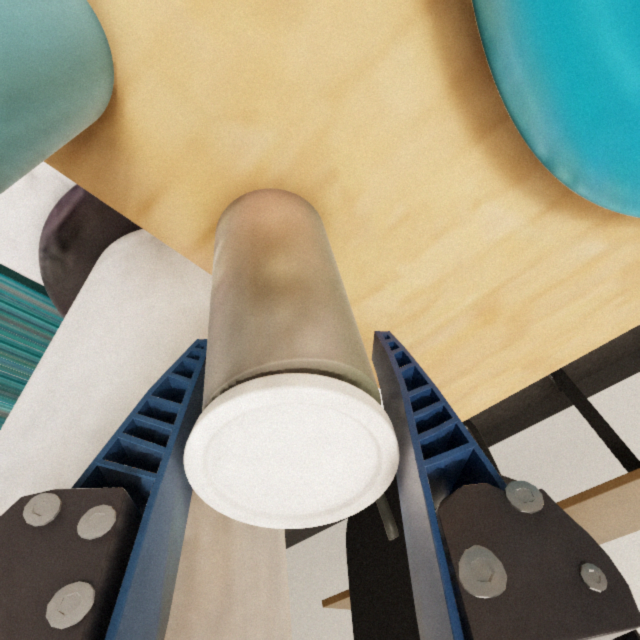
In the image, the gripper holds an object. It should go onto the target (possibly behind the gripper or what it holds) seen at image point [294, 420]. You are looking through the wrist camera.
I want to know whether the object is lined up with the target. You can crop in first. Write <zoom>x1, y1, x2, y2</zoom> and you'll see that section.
<zoom>70, 280, 380, 590</zoom>
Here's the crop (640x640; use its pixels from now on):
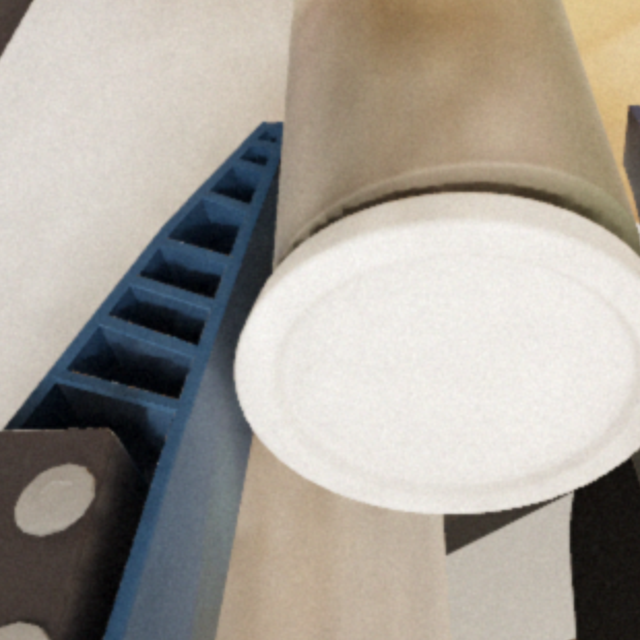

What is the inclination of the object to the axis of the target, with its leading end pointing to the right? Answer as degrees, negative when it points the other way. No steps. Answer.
6.5

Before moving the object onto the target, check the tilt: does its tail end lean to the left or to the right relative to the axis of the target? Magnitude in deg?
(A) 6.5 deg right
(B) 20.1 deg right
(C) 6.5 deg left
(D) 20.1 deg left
C

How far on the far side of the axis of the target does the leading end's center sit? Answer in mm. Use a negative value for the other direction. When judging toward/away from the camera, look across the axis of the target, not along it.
2.0

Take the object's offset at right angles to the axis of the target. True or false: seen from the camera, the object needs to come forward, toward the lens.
True

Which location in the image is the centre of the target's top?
(464, 289)

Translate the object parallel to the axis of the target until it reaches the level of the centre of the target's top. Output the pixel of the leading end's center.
(456, 302)

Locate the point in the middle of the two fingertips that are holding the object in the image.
(463, 133)

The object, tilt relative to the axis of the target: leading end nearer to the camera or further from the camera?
Further

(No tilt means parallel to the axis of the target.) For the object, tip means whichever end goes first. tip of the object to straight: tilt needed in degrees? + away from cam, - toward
-10.3°

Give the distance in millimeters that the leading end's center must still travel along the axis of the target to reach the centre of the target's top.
5.6 mm

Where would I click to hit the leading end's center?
(462, 350)

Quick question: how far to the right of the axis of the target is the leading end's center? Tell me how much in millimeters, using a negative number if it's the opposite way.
-1.0

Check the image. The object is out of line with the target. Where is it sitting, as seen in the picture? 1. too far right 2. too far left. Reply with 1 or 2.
2
